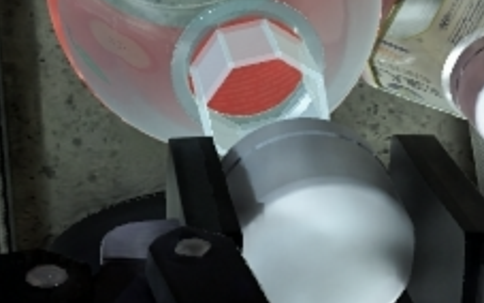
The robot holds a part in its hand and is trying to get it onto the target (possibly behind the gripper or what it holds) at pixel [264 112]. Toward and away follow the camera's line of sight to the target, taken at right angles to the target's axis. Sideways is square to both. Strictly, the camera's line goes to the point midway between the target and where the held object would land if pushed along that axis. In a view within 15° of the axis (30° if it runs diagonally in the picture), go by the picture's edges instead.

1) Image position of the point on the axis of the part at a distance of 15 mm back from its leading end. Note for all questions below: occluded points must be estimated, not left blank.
(315, 245)

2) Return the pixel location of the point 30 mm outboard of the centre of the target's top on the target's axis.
(296, 194)

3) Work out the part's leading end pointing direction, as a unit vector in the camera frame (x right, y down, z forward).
[-0.04, -0.40, 0.92]

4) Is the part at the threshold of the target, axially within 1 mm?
no

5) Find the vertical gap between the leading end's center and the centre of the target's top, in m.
0.0214 m

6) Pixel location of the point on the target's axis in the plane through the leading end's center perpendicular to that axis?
(286, 168)

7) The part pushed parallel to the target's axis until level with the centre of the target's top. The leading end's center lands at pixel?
(274, 137)

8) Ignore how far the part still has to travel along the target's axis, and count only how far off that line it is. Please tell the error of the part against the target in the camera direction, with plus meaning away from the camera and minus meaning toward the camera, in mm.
+5.8 mm

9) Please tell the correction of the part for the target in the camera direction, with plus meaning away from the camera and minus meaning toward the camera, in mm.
-5.8 mm
